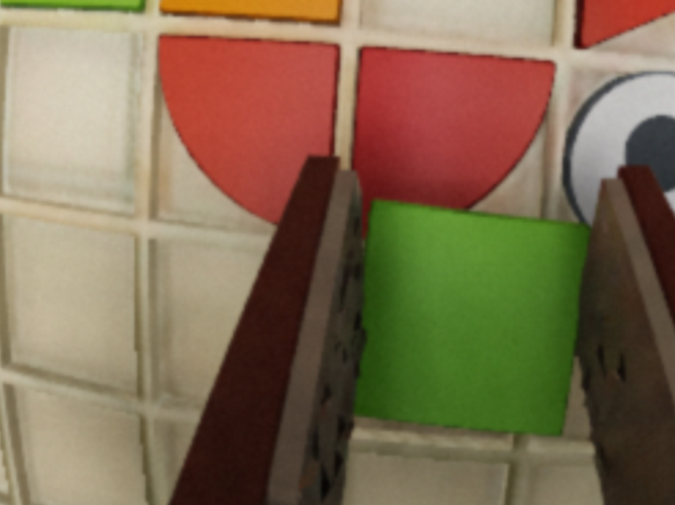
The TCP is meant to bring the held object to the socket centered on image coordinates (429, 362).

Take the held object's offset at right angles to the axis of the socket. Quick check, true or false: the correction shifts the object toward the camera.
False
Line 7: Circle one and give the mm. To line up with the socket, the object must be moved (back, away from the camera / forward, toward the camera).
Back, away from the camera, 10 mm
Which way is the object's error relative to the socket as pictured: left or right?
Right
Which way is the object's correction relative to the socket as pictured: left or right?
Left
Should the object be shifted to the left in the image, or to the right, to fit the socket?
It should be shifted to the left.
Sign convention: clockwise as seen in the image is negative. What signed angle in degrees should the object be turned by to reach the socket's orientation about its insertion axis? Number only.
2
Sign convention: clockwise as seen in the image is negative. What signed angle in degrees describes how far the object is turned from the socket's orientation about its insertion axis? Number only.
-2
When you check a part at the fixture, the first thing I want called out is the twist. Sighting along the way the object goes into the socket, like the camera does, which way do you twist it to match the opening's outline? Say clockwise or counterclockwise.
counterclockwise
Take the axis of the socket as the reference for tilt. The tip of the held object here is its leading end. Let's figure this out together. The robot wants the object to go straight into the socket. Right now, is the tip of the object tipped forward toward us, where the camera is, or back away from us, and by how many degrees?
Back away from us, 8 degrees.
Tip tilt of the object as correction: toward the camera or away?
As correction, the tip should be tilted 8° toward the camera.
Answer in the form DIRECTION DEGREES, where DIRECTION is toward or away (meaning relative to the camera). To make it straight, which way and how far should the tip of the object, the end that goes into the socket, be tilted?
toward 8
